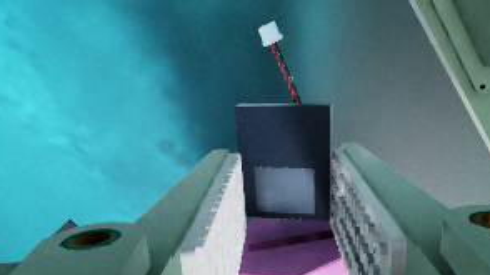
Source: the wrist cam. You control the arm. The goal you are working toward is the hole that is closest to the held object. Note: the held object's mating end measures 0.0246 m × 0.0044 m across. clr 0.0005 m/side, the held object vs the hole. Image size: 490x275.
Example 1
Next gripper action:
Swing the held object's back end 9° to the left, pivoting on its leading end. Roll it 14° anticlockwise, as seen from its back end. Move the held object 0.6 mm to the left. Then push it straight in.
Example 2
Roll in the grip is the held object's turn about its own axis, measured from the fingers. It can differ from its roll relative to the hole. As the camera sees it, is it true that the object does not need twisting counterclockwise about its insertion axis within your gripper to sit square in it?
No
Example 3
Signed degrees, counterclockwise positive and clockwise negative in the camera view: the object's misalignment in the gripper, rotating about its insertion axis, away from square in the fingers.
-15°
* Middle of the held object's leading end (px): (287, 216)
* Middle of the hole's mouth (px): (290, 241)
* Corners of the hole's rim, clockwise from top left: (247, 244), (333, 229), (335, 237), (246, 252)
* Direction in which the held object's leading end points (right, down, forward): [0.05, 0.90, 0.43]
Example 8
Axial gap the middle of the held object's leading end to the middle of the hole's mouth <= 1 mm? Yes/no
No
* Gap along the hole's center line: 7.7 mm
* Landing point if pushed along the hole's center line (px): (292, 240)
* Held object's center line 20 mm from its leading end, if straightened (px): (273, 147)
